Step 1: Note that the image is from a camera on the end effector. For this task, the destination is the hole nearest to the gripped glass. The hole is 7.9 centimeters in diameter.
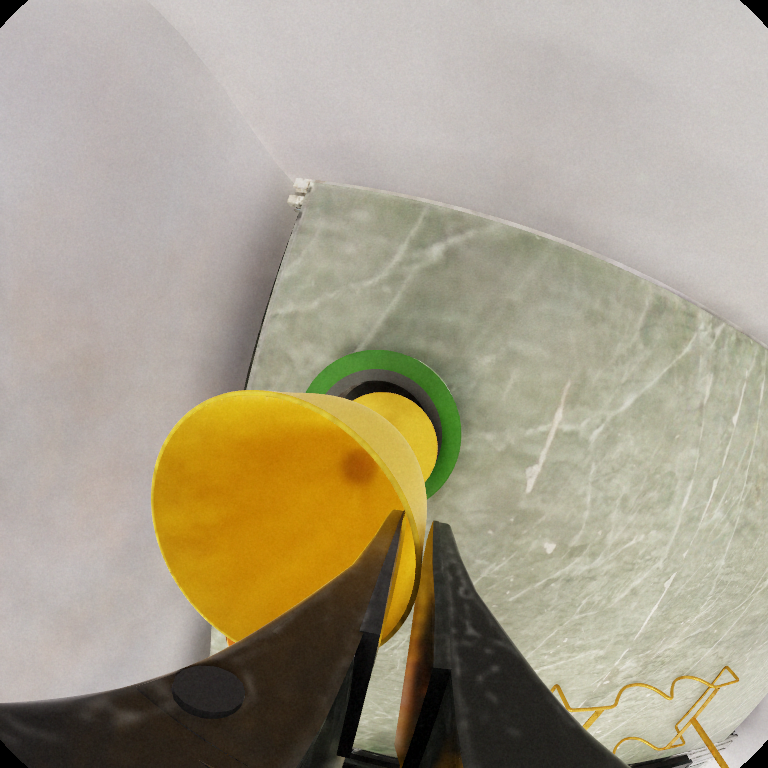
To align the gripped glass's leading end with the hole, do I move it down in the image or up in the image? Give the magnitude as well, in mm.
up, 6 mm
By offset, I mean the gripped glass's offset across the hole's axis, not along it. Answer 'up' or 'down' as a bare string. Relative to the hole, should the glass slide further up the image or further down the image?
up
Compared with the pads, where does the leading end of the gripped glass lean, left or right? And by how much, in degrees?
right, 3°
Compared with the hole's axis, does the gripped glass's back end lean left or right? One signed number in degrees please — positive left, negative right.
2
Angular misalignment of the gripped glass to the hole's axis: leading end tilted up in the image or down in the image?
down
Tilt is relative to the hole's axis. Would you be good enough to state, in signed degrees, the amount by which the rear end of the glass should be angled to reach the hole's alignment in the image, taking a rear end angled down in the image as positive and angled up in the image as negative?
+3°
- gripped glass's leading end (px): (382, 447)
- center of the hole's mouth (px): (375, 435)
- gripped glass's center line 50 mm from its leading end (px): (365, 461)
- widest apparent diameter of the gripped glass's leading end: 109 px
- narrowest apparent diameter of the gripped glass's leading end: 105 px
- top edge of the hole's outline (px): (375, 380)
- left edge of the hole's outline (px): (323, 433)
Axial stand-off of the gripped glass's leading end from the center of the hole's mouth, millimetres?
Unclear from nearly end-on: about 0 to 22 mm. A look from the side would settle it.
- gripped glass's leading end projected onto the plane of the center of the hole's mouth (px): (384, 443)
